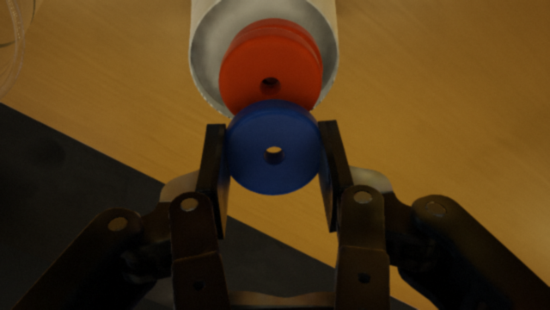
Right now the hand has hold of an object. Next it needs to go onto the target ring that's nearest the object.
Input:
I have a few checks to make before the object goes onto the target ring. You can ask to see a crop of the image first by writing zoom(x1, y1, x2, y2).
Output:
zoom(120, 0, 400, 280)
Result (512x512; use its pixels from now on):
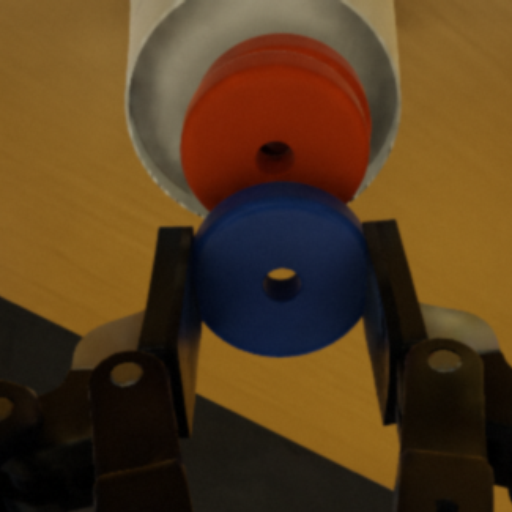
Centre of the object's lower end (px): [280, 260]
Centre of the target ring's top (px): [275, 159]
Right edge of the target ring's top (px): [370, 155]
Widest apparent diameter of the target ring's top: 189 px
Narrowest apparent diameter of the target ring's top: 167 px
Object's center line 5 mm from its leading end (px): [281, 272]
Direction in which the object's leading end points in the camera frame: [-0.03, -0.53, 0.85]
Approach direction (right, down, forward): [-0.03, -0.61, 0.79]
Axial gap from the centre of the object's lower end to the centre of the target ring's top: 4 mm
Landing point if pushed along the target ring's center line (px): [280, 249]
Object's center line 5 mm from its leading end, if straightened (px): [281, 275]
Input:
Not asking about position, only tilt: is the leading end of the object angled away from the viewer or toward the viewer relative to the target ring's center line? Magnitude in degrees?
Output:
Away, 6°
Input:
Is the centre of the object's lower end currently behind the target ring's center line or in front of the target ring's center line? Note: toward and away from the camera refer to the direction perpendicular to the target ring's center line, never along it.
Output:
Behind
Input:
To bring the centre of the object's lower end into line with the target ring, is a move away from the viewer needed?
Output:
No
